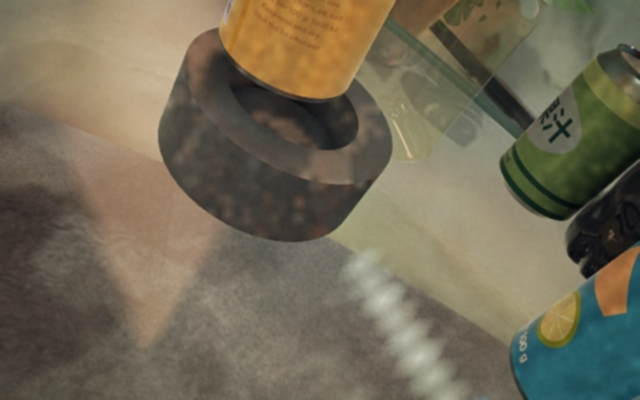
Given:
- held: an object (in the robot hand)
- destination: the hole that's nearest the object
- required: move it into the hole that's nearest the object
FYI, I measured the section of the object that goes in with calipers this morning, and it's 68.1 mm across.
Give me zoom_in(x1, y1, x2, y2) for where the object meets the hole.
zoom_in(100, 0, 380, 280)
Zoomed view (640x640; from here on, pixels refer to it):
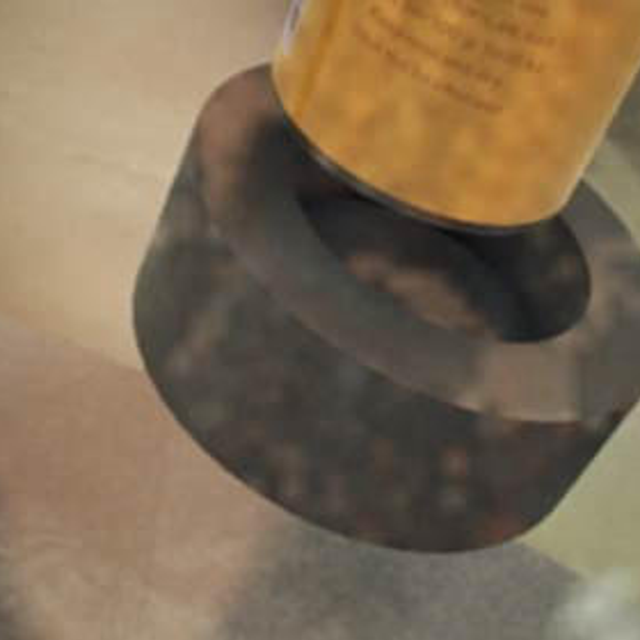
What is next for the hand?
Tilt the object's rear end 3.2° to the right, pivoting on its bottom. Move the object 13.8 mm to the right and 5.9 mm nearer to the camera. Then guide it straight in.
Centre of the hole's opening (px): (447, 222)
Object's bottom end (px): (423, 132)
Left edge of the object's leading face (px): (277, 57)
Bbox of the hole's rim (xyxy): [292, 115, 591, 343]
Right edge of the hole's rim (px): (589, 303)
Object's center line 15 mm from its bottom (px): (449, 71)
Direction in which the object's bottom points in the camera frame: [-0.40, 0.67, 0.62]
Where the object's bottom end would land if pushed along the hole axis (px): (398, 178)
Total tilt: 3.4°
